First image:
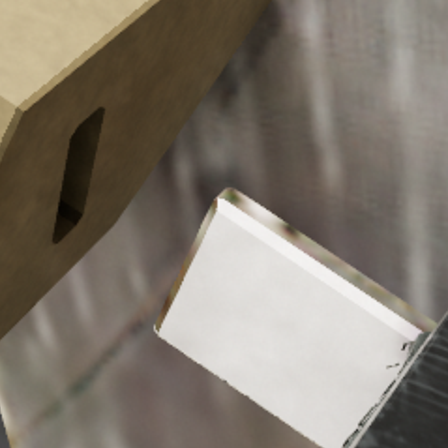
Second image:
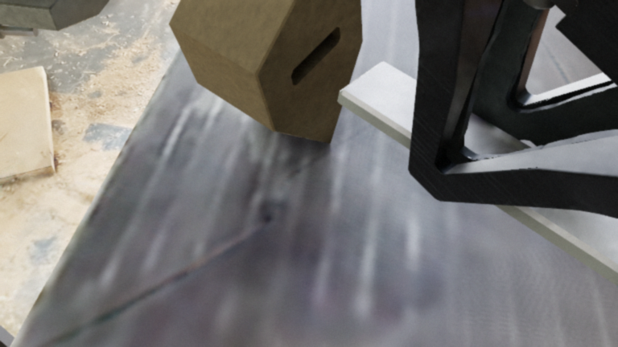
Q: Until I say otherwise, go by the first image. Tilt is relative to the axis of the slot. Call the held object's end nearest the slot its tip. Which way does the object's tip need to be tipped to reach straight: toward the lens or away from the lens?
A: Away from the lens, by 5°.
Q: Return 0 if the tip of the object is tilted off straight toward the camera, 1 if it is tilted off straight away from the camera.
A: 0
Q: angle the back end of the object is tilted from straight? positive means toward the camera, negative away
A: -5°
